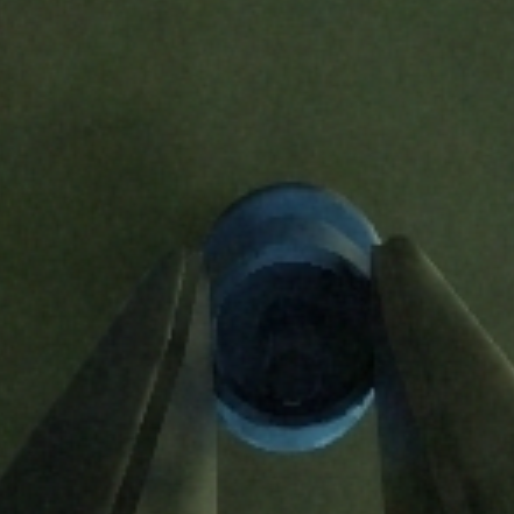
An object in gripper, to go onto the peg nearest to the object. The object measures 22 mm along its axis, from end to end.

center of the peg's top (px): (289, 358)
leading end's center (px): (291, 271)
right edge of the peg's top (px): (382, 357)
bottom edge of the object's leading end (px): (291, 361)
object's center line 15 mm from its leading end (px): (292, 339)
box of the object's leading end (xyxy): [197, 180, 384, 361]
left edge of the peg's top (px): (195, 358)
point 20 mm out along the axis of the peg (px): (292, 394)
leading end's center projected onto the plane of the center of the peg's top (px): (289, 255)
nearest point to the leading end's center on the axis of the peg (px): (291, 387)
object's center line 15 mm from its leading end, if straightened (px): (294, 289)
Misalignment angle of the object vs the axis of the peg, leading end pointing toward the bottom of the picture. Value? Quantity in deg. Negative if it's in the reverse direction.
-13
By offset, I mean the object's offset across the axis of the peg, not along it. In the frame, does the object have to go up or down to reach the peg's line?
It has to go down in the frame.
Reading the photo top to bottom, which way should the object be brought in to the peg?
Toward the bottom
